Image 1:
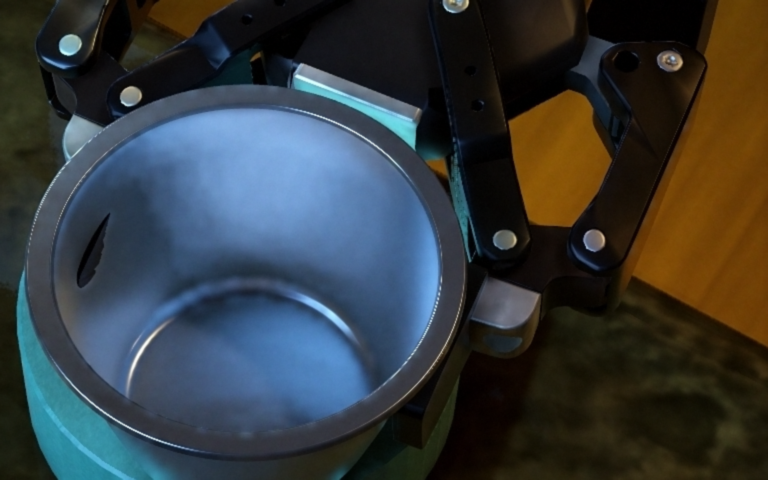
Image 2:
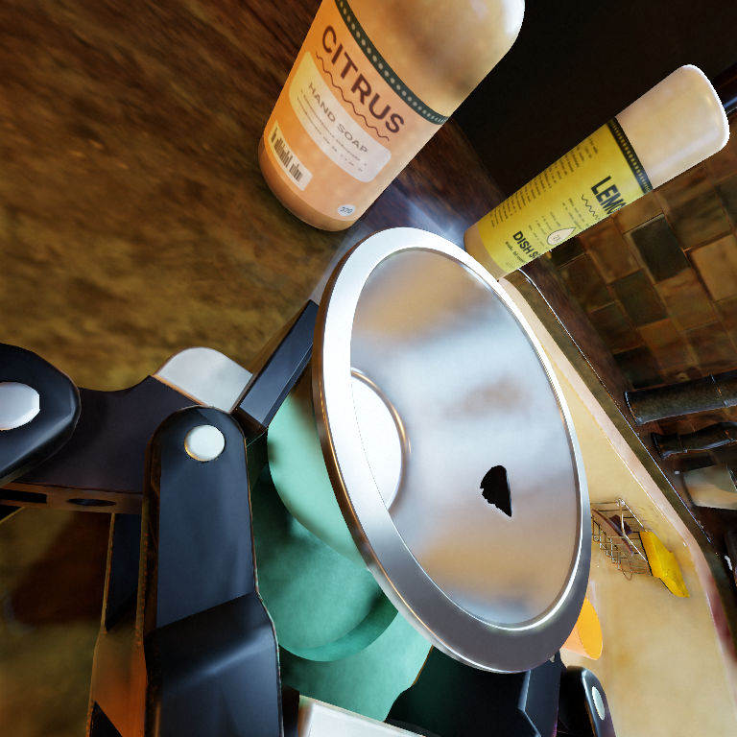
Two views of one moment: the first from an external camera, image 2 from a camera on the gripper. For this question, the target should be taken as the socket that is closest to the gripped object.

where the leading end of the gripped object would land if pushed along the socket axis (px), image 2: (345, 445)
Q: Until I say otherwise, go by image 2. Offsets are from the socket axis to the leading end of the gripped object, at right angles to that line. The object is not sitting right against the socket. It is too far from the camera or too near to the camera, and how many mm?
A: Too far from the camera, by 3 mm.
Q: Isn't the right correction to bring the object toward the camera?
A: Yes
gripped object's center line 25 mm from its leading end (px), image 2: (395, 431)
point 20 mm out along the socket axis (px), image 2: (388, 524)
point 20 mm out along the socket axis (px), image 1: (243, 258)
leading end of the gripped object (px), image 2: (346, 445)
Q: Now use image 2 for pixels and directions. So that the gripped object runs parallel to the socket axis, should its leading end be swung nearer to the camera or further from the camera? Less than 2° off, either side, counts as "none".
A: none
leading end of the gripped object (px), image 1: (247, 398)
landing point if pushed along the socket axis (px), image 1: (247, 398)
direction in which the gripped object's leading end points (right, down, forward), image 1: [-0.05, 0.55, 0.84]
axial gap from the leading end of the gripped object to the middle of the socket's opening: 0 mm
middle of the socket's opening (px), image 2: (347, 523)
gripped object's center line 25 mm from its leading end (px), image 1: (247, 341)
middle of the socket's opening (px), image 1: (243, 304)
